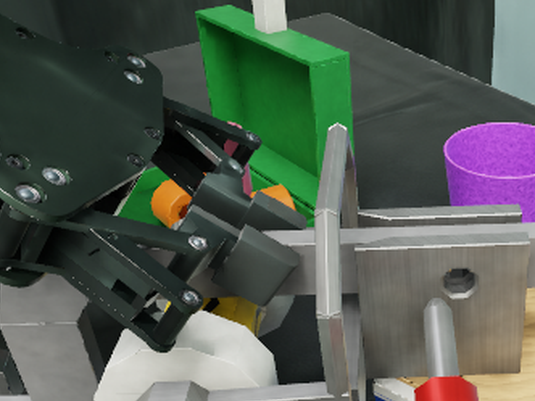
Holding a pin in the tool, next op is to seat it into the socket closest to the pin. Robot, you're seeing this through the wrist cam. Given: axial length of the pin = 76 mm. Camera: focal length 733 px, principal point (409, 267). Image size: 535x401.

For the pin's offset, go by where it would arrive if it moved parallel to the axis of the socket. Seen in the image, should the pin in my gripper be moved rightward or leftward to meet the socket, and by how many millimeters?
Rightward, 7.4 mm

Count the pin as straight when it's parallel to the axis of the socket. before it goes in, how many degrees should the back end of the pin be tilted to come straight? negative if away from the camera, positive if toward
+8°

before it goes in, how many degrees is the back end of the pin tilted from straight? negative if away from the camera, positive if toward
-8°

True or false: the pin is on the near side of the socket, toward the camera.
False

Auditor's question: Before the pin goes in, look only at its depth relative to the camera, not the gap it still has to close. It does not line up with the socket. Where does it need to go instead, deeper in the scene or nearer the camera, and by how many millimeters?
Nearer the camera, 2.6 mm
